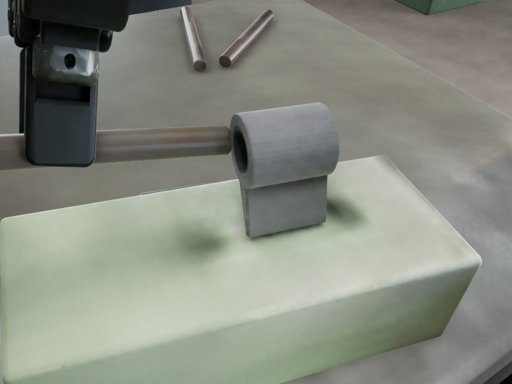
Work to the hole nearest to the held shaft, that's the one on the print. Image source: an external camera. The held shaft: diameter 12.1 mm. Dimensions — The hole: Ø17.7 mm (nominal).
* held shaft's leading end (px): [227, 140]
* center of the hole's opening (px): [240, 151]
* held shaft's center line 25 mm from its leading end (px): [168, 143]
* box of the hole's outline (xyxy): [233, 129, 247, 173]
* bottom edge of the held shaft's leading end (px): [228, 155]
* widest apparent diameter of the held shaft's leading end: 30 px
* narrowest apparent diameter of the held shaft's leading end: 12 px
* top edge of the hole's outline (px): [237, 129]
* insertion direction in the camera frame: [0.94, -0.17, 0.28]
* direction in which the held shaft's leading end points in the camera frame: [0.88, -0.10, 0.46]
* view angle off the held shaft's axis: 65 deg
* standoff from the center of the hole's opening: 3.2 mm
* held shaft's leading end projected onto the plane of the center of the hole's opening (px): [234, 139]
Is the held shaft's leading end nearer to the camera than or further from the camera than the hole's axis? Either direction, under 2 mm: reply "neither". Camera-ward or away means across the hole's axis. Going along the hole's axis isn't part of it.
further
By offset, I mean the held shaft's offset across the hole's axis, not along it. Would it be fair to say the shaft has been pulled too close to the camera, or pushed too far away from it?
pushed
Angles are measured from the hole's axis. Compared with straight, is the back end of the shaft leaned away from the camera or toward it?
Toward the camera
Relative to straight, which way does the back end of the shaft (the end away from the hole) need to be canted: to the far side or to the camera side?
Far side
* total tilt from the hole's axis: 12 deg
